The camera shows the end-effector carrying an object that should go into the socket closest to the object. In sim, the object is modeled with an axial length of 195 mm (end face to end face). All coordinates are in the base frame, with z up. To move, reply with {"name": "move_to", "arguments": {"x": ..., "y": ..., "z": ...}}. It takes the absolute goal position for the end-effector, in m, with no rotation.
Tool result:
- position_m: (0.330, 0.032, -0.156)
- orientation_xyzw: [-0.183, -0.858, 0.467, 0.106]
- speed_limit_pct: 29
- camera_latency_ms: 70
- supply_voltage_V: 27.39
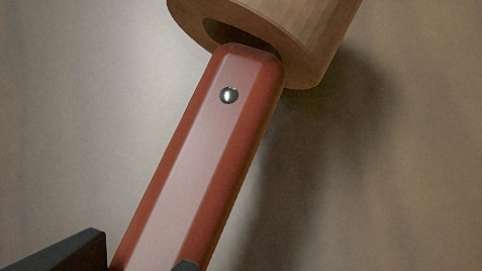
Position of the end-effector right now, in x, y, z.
(0.330, 0.032, -0.156)
